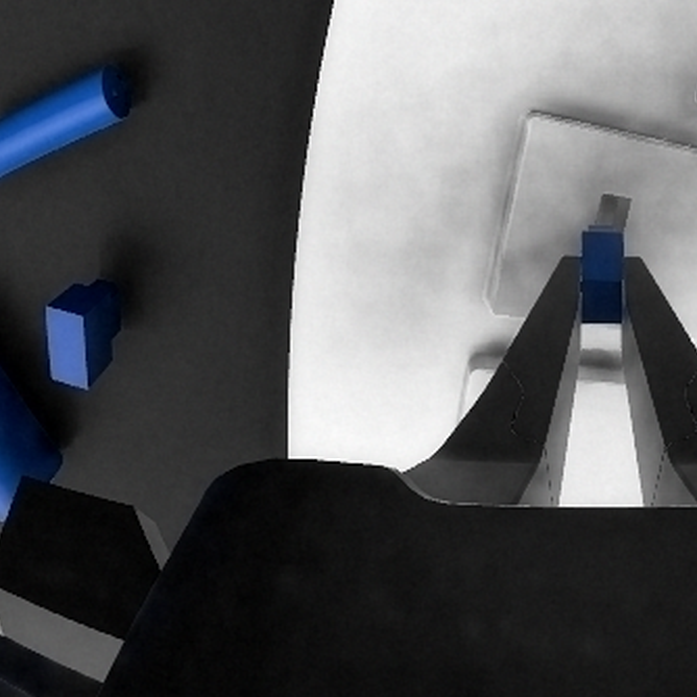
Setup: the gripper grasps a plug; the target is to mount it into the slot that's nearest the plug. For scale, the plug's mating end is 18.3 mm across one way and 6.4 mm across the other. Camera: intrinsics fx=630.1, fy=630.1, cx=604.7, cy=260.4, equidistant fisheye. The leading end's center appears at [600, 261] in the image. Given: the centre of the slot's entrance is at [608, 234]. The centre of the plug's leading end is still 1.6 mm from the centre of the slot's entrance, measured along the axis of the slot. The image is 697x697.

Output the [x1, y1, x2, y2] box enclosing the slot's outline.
[584, 193, 632, 273]
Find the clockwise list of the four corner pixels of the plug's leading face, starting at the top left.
[588, 224], [615, 225], [612, 296], [586, 295]
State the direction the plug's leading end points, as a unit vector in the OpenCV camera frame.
[-0.02, -0.32, 0.95]
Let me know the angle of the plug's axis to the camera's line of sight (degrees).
19
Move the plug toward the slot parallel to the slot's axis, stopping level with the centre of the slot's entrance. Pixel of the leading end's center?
[598, 259]
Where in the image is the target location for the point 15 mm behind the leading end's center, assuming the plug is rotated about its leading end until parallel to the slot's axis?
[616, 283]
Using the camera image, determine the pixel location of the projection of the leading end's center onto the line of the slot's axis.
[609, 236]
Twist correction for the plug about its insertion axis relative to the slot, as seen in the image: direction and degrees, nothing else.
clockwise 12°
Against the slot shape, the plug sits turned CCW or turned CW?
CCW
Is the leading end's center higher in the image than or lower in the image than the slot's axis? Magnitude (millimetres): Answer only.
6 mm lower
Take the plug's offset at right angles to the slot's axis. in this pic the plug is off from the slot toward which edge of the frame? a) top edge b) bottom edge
b
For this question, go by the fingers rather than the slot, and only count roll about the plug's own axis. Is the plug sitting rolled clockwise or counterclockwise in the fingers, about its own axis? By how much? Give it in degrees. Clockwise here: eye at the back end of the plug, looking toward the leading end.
1 degree clockwise
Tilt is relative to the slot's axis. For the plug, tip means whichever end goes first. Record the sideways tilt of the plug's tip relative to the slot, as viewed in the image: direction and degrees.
Right, 13°
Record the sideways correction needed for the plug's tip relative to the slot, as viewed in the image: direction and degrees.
Left, 13°
